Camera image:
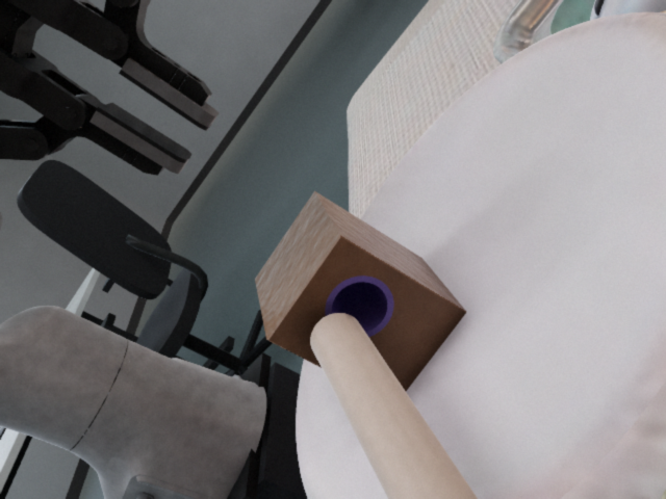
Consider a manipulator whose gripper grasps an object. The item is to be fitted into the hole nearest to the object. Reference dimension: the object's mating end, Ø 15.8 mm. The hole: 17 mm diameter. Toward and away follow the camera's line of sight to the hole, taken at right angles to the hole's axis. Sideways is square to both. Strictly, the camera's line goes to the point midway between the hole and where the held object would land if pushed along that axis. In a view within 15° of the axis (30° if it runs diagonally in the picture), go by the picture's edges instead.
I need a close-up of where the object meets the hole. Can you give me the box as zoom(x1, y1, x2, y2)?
zoom(220, 270, 440, 490)
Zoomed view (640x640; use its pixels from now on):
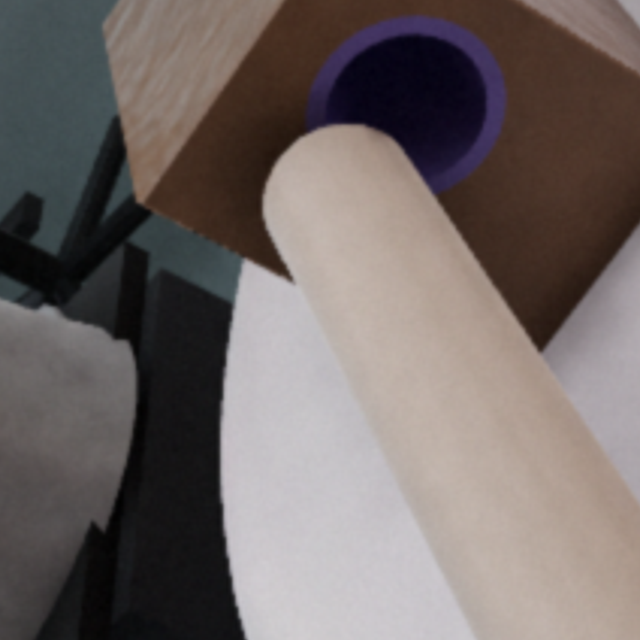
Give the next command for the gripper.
Tilt the object's rear end 5 degrees left and 4 degrees closer to the camera, pivoting on its leading end. Shift the object 0.010 m right and 0.003 m closer to the camera. Then slide it straight in.
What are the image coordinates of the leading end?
(332, 184)
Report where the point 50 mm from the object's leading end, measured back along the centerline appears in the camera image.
(513, 494)
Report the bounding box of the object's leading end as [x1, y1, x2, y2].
[260, 118, 403, 249]
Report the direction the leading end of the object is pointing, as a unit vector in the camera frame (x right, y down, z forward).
[-0.29, -0.38, 0.88]
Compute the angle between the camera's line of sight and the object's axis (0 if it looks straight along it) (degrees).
34 degrees
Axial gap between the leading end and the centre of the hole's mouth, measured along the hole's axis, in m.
0.003 m
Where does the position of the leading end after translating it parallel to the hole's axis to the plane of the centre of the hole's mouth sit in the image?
(327, 170)
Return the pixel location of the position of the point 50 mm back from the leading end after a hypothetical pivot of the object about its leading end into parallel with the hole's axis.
(450, 486)
